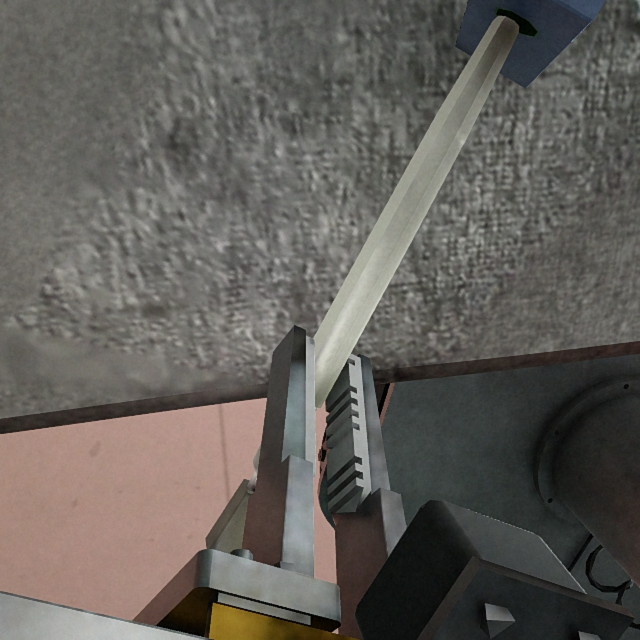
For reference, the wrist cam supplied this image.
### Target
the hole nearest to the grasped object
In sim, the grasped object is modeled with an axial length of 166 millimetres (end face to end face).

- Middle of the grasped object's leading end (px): (508, 22)
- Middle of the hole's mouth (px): (516, 22)
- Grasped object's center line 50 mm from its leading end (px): (408, 205)
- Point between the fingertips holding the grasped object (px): (321, 357)
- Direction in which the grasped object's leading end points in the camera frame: [0.46, -0.87, -0.18]

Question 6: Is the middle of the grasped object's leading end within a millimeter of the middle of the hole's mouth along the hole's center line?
Yes
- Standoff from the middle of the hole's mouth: 0.8 mm
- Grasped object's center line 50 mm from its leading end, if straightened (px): (399, 200)
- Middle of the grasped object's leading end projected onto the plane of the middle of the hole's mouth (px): (510, 19)

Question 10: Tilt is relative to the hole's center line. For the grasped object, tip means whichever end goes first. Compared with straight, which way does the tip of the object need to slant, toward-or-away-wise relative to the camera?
Toward the camera

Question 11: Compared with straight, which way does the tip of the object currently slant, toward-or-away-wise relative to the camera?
Away from the camera

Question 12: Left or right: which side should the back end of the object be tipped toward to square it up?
Left

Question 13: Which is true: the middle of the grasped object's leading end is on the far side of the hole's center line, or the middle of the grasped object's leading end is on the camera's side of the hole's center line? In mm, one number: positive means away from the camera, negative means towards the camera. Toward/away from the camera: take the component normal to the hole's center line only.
0.2
